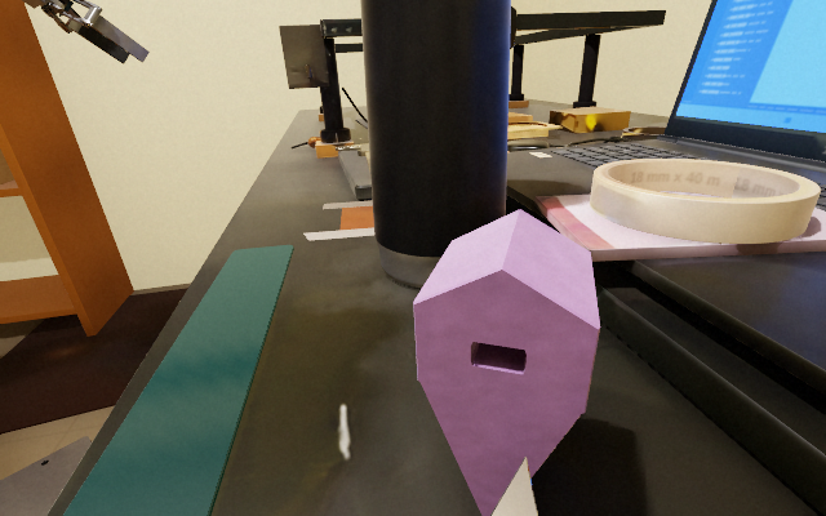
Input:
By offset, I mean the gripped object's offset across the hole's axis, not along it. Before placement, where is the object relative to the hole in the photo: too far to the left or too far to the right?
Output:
It's too far to the right.

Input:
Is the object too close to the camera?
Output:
No.

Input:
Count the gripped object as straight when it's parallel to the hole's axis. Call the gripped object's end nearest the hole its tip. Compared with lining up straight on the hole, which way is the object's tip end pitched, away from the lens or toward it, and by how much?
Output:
Toward the lens, 7°
